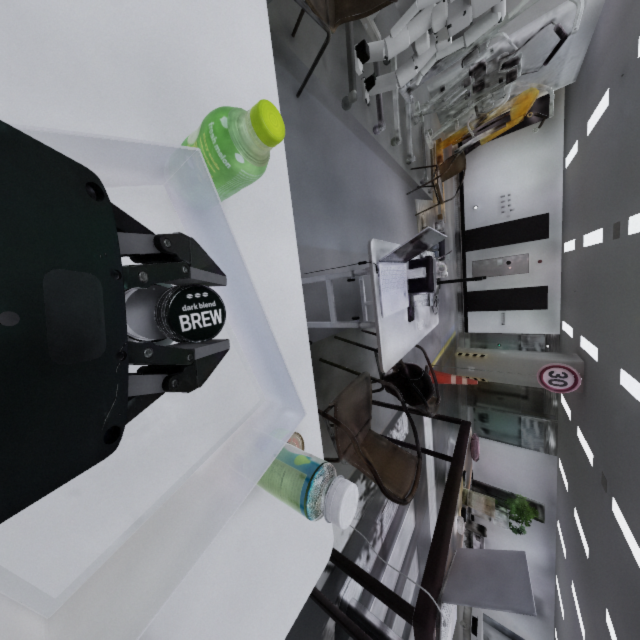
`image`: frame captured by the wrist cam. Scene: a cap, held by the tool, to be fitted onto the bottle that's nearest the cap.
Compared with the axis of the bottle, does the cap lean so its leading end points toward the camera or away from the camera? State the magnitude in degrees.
toward, 1°
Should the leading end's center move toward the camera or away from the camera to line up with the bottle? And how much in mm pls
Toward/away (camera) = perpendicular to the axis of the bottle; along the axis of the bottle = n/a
toward, 15 mm
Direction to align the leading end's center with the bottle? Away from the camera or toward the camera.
toward
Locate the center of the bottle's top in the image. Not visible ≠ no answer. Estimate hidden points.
(158, 312)
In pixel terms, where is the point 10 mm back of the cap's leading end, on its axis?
(193, 313)
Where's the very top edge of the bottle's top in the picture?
(155, 285)
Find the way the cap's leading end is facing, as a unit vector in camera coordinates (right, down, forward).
[-0.81, 0.00, 0.59]
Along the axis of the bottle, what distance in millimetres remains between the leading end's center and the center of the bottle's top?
3 mm
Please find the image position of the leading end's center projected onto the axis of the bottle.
(160, 312)
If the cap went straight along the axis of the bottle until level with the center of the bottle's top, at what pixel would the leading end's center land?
(184, 314)
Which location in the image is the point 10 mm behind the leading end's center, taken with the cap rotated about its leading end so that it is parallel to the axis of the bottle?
(193, 313)
